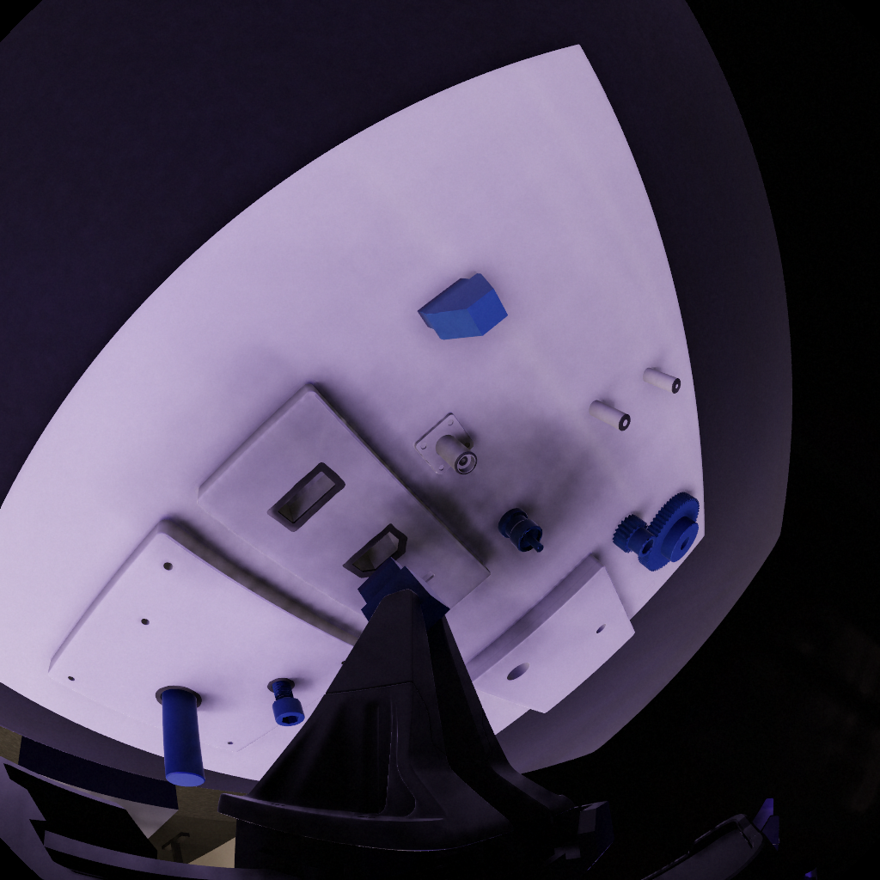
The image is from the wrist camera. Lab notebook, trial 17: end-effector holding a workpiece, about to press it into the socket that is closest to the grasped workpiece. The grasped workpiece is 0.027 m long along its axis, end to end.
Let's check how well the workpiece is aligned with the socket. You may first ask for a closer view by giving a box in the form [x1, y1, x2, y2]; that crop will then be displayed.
[320, 510, 420, 610]
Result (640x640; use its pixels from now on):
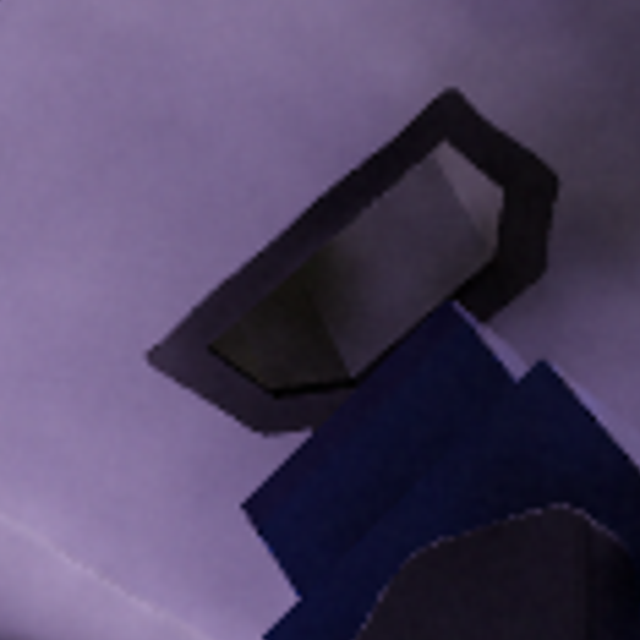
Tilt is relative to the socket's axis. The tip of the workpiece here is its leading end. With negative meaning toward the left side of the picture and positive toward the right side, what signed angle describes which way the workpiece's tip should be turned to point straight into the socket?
+6°
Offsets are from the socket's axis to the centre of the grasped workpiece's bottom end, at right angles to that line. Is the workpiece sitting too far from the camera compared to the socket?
Yes
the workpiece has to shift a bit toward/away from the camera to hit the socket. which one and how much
toward, 2.5 mm
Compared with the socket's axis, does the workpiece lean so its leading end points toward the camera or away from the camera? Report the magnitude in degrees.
2° away
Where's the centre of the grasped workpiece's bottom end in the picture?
[387, 434]
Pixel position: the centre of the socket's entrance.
[377, 285]
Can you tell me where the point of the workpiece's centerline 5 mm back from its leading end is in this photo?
[425, 486]
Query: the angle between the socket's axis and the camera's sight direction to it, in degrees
43
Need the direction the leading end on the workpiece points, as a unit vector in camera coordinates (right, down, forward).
[-0.52, -0.31, 0.80]
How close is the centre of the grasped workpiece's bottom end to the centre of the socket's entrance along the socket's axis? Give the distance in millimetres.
8.5 mm
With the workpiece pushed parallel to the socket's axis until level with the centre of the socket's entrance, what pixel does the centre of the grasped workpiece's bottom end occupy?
[339, 340]
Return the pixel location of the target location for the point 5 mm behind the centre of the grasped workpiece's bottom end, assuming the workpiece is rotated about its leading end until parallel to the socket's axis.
[417, 494]
